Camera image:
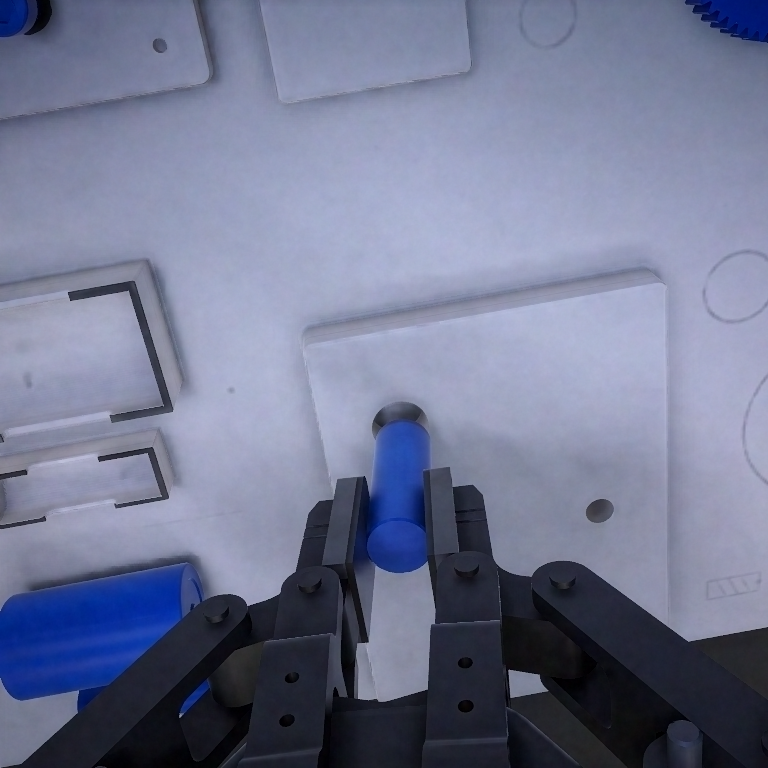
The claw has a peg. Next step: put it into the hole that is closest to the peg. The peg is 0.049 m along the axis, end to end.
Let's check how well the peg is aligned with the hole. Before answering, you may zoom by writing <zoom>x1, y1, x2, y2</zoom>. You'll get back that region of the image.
<zoom>280, 400, 490, 610</zoom>
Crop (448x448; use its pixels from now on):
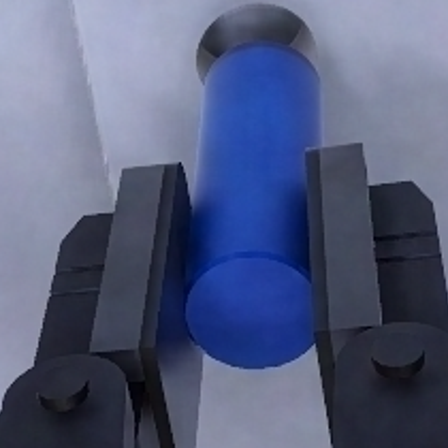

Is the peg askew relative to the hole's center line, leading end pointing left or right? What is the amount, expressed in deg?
right, 7 deg

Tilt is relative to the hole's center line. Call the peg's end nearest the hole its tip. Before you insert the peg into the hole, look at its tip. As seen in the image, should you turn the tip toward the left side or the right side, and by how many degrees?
The left side, 7 degrees

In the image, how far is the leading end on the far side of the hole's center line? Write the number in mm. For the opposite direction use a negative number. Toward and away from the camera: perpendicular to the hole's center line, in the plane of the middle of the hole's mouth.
0.1

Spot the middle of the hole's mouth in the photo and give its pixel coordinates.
x=256, y=58

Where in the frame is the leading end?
x=262, y=91

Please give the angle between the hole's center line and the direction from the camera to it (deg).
29 deg

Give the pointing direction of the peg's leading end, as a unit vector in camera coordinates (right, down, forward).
[0.04, -0.43, 0.90]

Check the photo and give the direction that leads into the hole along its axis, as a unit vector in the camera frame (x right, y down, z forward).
[-0.09, -0.43, 0.90]

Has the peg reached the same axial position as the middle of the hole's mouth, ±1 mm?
no

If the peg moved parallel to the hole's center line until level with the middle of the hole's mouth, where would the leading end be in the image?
x=255, y=58

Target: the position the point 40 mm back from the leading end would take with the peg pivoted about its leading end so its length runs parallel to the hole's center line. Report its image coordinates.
x=300, y=261
